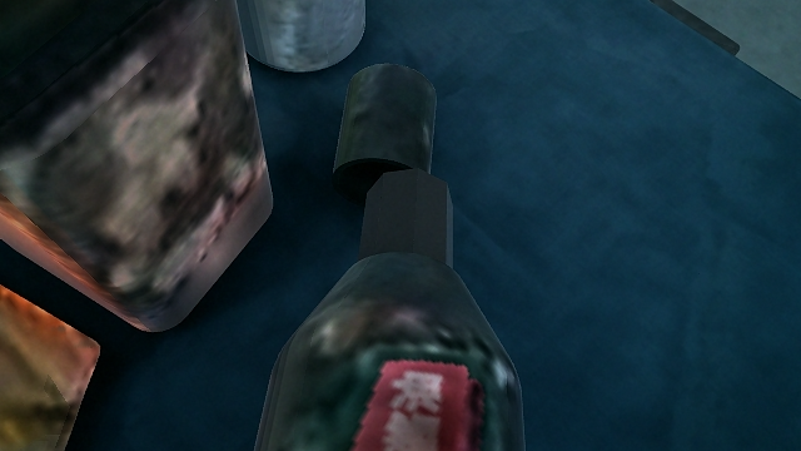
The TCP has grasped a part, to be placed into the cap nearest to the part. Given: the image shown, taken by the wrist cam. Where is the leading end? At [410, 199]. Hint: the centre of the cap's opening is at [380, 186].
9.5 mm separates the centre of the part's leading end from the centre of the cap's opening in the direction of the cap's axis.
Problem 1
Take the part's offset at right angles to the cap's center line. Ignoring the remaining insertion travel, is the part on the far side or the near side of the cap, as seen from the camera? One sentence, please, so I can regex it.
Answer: It is on the near side.

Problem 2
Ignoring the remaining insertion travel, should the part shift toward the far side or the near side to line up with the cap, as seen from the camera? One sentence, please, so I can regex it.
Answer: It should shift toward the far side.

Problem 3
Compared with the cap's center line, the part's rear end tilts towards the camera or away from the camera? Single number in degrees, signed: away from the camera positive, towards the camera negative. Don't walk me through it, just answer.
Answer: -13

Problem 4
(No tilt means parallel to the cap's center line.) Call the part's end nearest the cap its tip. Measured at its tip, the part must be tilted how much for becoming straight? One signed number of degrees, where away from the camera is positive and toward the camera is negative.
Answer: -13°

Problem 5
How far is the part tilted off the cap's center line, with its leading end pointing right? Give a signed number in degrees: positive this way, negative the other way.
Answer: 0

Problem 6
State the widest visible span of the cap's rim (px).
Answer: 85 px

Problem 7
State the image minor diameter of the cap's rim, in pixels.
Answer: 45 px

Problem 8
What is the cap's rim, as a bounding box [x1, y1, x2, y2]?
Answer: [338, 162, 422, 207]

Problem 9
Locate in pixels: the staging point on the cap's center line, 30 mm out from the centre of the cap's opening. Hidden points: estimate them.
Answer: [367, 285]

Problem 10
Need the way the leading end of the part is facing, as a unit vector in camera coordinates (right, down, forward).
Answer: [0.07, -0.75, 0.66]

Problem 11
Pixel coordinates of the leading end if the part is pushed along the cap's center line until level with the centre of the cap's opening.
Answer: [413, 168]

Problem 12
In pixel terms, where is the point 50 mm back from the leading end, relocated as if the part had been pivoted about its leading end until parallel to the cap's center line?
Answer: [390, 394]
